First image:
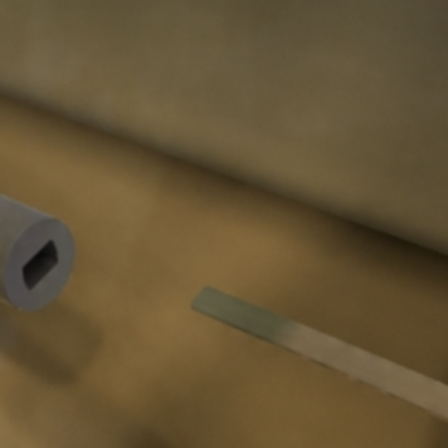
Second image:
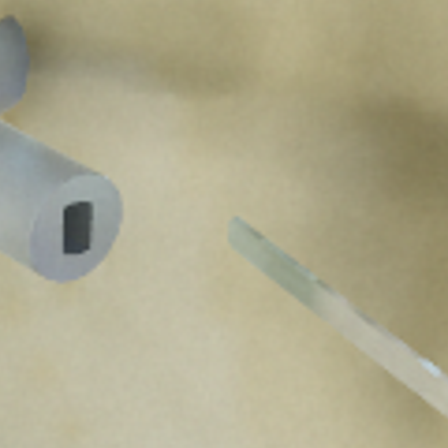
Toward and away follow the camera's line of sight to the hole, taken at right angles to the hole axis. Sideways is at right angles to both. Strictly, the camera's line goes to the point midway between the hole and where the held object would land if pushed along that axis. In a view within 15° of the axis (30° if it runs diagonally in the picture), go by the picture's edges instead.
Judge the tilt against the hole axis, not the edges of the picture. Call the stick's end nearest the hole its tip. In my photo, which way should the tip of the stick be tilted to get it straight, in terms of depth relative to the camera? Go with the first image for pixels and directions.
Toward the camera
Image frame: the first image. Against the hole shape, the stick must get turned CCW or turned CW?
CW
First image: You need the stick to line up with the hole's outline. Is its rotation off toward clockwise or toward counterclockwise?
It's off toward counterclockwise.
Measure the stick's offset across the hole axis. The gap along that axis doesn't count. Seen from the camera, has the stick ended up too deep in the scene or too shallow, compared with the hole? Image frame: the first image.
Too deep
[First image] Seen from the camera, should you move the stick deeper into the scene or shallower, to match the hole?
Shallower
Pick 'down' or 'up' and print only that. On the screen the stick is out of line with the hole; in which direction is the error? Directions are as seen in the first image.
up
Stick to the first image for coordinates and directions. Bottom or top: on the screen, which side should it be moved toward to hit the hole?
bottom
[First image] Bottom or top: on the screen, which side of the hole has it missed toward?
top
